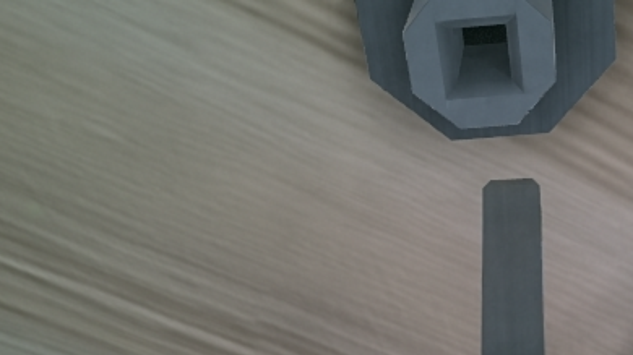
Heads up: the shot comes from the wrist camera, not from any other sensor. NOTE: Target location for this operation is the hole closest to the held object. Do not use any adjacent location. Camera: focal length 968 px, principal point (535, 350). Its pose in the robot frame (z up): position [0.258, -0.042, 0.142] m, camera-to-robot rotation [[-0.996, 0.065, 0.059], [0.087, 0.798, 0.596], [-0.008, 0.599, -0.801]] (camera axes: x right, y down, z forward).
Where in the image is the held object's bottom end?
(512, 191)

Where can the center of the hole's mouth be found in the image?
(480, 58)

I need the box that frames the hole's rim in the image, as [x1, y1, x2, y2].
[438, 18, 520, 96]

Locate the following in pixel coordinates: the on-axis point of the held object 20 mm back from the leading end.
(514, 316)

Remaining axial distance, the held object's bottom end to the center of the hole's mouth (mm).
36.5 mm

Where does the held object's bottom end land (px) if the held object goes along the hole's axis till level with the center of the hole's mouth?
(518, 89)

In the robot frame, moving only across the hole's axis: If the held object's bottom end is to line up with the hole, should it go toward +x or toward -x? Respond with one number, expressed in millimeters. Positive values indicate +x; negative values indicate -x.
5.7

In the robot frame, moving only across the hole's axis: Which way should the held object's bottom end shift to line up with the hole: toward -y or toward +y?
-y

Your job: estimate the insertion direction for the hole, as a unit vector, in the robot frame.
[0.00, 0.00, -1.00]

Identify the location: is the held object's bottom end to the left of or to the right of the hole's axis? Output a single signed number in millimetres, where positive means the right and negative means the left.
6.8

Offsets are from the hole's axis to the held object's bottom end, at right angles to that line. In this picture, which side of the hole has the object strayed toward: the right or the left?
It has strayed toward the right.

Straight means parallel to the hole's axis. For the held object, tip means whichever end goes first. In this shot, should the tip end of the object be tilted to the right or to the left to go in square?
It should be tilted to the right.

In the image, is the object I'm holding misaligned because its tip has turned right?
No

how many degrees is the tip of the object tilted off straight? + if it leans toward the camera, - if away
+23°

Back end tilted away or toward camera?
away

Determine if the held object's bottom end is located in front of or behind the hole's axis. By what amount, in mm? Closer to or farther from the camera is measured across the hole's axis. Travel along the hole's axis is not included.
Behind, 4.4 mm

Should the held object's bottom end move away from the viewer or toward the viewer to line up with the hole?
Toward

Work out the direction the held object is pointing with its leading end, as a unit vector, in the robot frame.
[-0.01, -0.40, -0.92]

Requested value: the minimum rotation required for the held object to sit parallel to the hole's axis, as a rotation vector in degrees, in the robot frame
[23, 0, 0]

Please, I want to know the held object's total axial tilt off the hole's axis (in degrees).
23°
